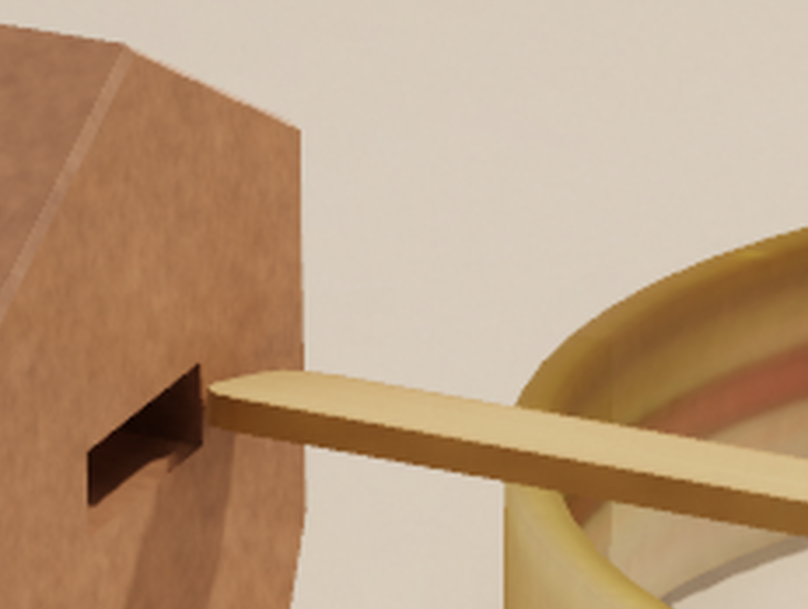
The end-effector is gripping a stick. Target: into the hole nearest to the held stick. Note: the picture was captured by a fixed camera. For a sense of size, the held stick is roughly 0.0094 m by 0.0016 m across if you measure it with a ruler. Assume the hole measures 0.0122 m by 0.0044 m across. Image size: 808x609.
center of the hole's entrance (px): [145, 448]
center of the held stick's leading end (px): [237, 394]
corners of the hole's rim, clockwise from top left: [86, 451], [200, 361], [202, 445], [88, 538]
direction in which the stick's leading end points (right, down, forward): [-0.88, -0.16, 0.46]

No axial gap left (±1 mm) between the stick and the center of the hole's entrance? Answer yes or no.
yes
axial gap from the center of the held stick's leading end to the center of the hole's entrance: 1 mm
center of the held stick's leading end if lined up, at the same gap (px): [160, 451]
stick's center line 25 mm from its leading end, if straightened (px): [714, 476]
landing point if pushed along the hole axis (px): [222, 391]

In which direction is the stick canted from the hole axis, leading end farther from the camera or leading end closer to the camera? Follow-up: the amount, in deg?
farther, 6°

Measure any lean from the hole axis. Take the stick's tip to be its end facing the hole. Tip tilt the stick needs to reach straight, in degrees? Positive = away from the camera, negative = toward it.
-6°

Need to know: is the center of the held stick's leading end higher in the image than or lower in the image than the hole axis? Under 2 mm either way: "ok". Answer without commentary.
higher

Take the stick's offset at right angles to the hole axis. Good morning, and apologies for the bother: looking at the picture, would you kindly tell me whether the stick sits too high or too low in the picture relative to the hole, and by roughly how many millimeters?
Too high, by 3 mm

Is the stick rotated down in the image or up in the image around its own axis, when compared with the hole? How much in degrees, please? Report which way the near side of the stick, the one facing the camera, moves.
up, 13°

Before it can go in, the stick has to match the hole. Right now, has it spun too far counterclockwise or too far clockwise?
clockwise

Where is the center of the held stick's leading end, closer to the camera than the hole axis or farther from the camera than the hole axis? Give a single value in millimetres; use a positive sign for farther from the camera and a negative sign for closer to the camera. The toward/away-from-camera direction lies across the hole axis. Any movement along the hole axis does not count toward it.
8

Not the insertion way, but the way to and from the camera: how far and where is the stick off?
8 mm too far from the camera
